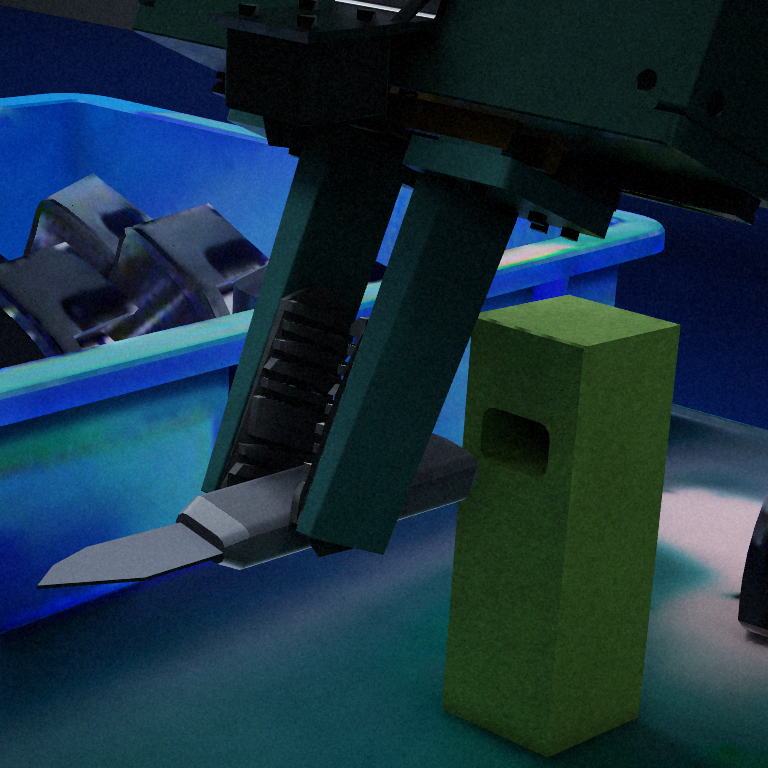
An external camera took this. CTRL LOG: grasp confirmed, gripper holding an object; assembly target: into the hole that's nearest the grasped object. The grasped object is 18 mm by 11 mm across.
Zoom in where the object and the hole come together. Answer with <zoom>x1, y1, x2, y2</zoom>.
<zoom>200, 250, 620, 670</zoom>
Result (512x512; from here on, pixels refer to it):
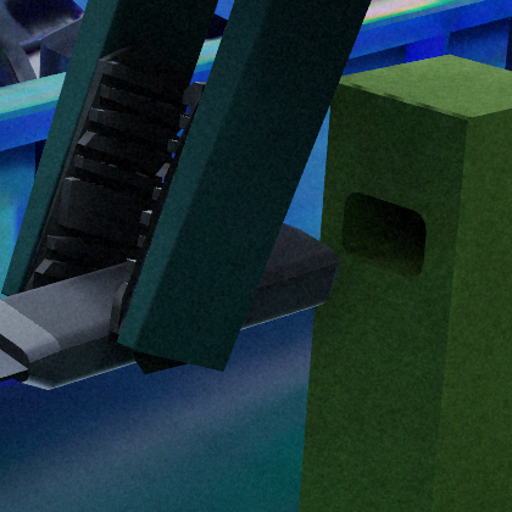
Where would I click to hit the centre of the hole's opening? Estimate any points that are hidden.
(383, 234)
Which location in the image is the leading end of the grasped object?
(310, 257)
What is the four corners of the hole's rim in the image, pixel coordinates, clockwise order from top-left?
(345, 188), (428, 214), (421, 282), (340, 254)
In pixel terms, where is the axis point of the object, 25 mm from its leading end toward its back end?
(216, 286)
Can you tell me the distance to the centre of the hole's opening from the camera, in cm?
47.2 cm
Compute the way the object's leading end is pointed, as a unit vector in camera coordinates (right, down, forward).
[0.69, -0.17, 0.70]
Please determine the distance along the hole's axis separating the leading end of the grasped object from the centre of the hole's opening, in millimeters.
17
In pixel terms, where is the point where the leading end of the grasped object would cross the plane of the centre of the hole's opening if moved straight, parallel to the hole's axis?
(369, 241)
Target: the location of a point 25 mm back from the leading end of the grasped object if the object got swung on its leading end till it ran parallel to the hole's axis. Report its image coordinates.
(216, 283)
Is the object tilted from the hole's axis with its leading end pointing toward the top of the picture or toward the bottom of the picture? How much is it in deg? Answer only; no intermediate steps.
1° up
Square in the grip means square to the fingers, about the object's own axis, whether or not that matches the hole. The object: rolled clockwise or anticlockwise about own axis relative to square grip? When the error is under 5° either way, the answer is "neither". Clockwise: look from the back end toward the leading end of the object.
clockwise
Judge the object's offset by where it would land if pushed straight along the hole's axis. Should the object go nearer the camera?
Yes
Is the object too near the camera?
No
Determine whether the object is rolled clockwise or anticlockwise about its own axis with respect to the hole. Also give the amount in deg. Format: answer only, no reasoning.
11° clockwise
